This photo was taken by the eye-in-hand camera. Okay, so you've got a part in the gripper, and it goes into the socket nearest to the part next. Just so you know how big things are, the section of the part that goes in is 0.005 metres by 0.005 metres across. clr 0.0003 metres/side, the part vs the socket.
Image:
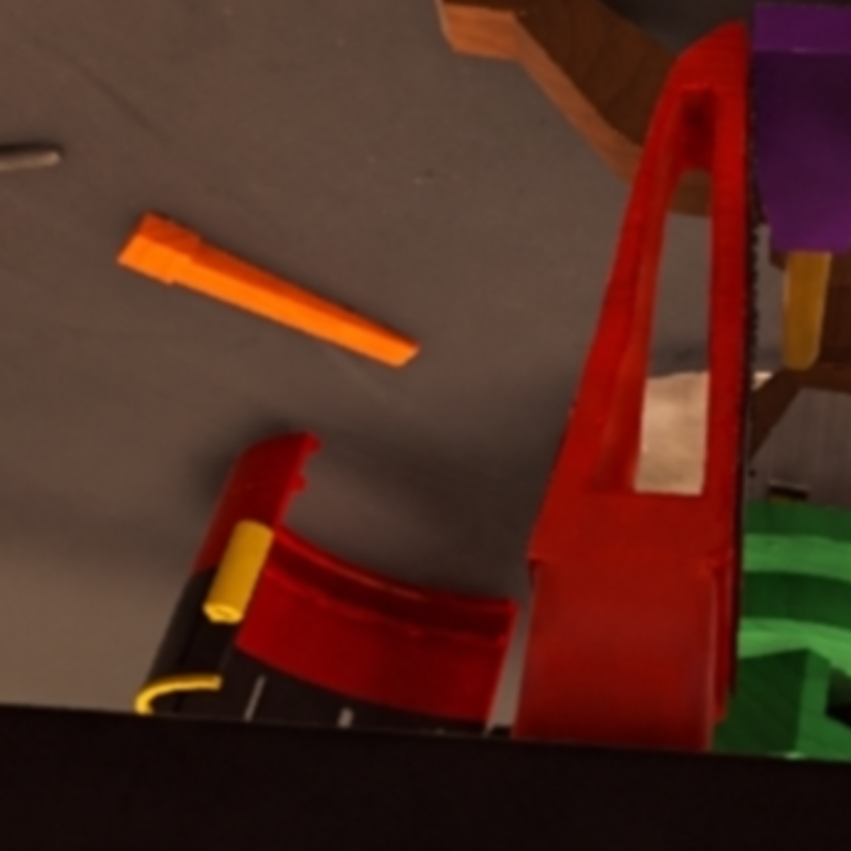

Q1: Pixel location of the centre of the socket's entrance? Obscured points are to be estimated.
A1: [786, 504]

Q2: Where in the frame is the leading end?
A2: [797, 354]

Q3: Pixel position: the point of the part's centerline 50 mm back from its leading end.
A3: [819, 159]

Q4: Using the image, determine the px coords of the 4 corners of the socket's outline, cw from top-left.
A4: [770, 482], [808, 489], [803, 525], [764, 519]

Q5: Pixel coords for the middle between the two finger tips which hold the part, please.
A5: [828, 50]

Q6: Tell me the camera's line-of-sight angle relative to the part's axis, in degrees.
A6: 26 deg

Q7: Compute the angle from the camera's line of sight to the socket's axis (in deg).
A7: 24 deg

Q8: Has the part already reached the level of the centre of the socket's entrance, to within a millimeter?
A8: No

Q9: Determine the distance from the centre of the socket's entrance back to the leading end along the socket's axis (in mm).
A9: 30.9 mm

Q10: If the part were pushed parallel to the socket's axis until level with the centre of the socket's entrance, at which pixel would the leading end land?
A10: [791, 454]

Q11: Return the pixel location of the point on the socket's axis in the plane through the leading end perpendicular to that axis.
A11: [793, 407]

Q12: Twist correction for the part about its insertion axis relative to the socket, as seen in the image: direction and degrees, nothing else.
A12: clockwise 7°

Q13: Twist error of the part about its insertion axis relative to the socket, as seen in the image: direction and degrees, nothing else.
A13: counterclockwise 7°

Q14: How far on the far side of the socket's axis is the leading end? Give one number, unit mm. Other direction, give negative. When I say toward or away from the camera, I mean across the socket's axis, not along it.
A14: +8.0

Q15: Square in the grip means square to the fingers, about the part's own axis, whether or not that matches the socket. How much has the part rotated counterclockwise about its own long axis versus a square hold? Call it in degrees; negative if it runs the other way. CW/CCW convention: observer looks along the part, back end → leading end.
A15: +1

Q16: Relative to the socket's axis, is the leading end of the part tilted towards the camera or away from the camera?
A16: Away

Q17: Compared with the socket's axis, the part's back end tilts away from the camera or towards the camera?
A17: Towards

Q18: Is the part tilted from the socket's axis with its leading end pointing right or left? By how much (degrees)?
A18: Left, 1 deg
